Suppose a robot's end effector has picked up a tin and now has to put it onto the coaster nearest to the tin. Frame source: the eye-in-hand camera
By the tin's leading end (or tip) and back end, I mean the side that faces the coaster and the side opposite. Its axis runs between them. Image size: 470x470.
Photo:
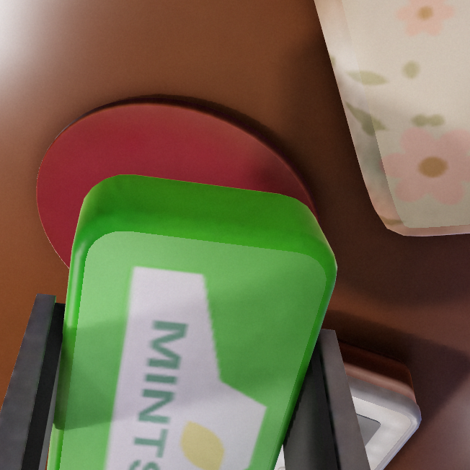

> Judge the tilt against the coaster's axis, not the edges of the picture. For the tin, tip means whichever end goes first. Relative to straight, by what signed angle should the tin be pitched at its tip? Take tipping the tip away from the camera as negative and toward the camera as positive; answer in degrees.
+14°

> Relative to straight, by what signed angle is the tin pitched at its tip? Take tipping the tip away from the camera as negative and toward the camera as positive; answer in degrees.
-14°

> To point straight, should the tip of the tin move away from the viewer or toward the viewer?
toward

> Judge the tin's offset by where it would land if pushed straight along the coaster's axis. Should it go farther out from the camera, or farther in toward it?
Farther out from the camera, 9.2 mm.

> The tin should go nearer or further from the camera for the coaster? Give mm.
Further, 9.2 mm.

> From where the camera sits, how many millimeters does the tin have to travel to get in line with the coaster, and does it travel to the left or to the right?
10.5 mm, to the left

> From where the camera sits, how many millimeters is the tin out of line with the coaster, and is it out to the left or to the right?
10.5 mm, to the right

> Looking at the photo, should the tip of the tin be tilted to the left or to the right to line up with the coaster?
To the right.
